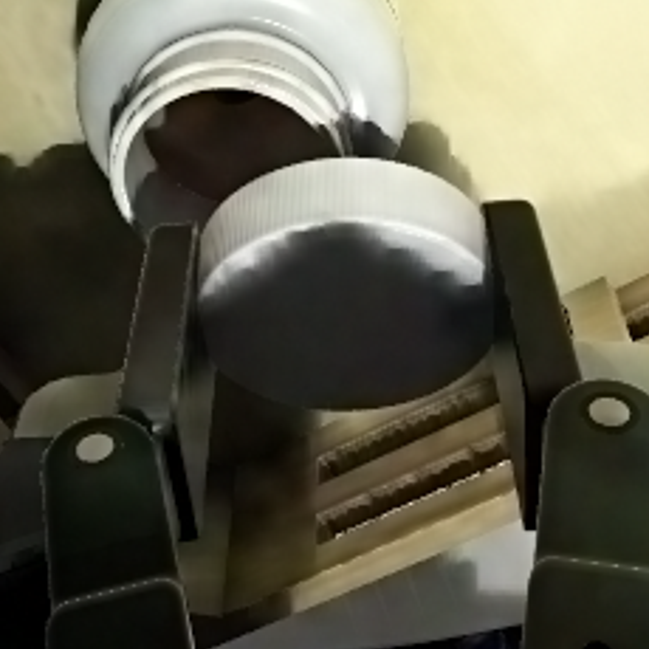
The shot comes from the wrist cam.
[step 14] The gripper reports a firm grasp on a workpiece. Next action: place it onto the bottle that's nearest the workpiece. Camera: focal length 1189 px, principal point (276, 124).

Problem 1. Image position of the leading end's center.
(344, 261)
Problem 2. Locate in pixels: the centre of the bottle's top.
(228, 183)
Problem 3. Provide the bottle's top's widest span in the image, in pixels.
235
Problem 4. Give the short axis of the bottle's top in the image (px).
200
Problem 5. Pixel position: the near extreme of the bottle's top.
(233, 77)
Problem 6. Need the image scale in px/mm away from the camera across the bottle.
5.7
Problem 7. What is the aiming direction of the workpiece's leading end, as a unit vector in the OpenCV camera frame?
[0.00, -0.68, 0.73]
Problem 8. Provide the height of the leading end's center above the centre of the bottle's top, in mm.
16.4
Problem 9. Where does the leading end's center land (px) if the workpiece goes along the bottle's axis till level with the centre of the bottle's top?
(344, 198)
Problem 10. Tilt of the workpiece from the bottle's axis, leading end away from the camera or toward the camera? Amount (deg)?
14.4° toward
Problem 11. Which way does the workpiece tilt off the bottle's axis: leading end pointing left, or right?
Left
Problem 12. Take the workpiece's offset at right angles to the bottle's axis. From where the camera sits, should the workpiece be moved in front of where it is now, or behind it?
in front
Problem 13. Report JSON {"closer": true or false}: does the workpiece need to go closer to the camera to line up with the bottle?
{"closer": true}
